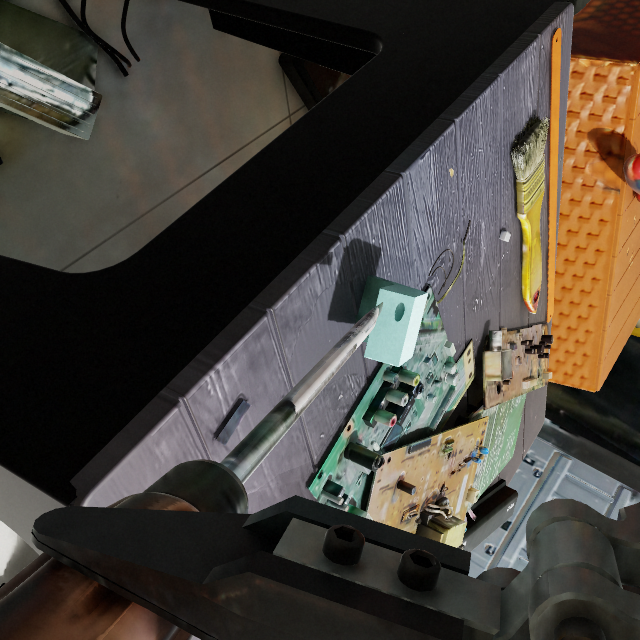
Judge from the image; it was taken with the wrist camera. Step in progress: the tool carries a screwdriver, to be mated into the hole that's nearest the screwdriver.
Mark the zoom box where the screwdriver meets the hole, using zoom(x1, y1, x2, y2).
zoom(340, 270, 440, 370)
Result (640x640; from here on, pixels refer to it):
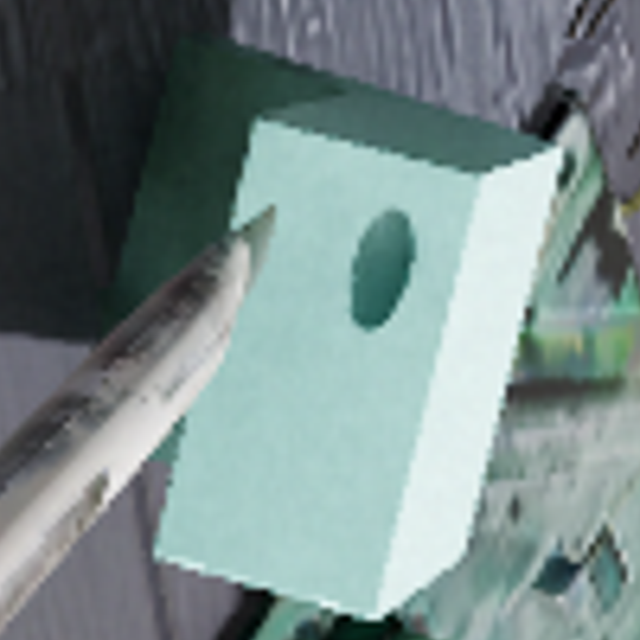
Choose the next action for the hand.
Swing the screwdriver's tail end 4.1° left and 5.7° up in the image, pivoting on its leading end. Move the screwdriver 6.6 mm right and 2.9 mm down in the image. Then slide it straight in.
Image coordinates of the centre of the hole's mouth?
[381, 269]
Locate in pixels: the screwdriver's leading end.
[265, 241]
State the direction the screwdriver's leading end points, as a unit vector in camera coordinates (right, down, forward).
[0.24, -0.20, 0.95]
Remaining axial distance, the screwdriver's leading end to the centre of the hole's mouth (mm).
Can't tell exactly when looking along the axis: roughly 0 to 27 mm. A look from the side would help.
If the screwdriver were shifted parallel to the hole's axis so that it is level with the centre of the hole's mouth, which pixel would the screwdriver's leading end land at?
[297, 230]
